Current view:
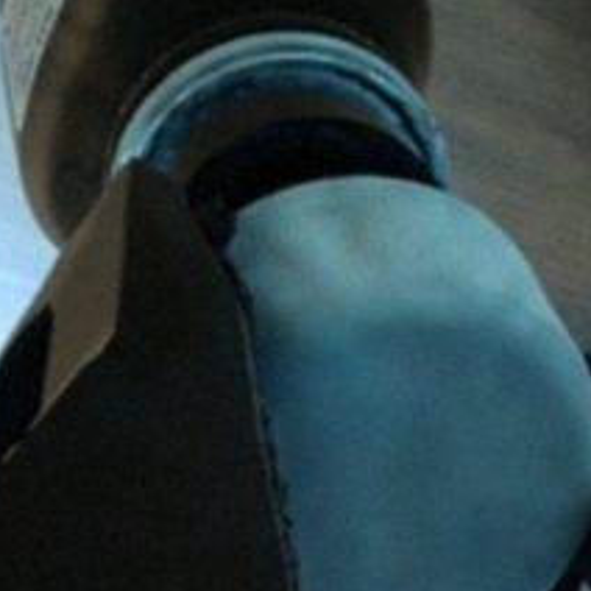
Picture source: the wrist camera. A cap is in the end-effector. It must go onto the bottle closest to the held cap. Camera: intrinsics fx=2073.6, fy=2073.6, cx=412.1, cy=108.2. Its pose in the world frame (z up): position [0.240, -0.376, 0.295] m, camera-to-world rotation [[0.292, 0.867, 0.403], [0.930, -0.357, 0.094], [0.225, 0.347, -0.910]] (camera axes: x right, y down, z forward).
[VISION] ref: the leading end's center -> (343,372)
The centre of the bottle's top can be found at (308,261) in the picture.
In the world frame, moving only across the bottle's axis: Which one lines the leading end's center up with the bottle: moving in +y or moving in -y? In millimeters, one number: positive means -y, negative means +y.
-1.0
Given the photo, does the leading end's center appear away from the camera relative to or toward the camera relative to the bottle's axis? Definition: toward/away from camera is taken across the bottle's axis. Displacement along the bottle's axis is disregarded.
Toward
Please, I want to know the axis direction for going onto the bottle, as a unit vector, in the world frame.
[0.00, 0.00, -1.00]
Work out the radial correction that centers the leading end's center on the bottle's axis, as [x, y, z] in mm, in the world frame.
[2.7, 1.0, 0.0]
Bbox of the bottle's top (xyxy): [156, 118, 456, 396]
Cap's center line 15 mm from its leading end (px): (391,484)
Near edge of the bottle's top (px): (253,131)
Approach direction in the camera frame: [-0.22, -0.35, 0.91]
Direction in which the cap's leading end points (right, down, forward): [-0.23, -0.35, 0.91]
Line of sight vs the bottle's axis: 27°
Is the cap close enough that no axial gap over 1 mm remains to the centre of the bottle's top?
No
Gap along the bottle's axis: 23.2 mm
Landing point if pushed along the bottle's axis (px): (286,237)
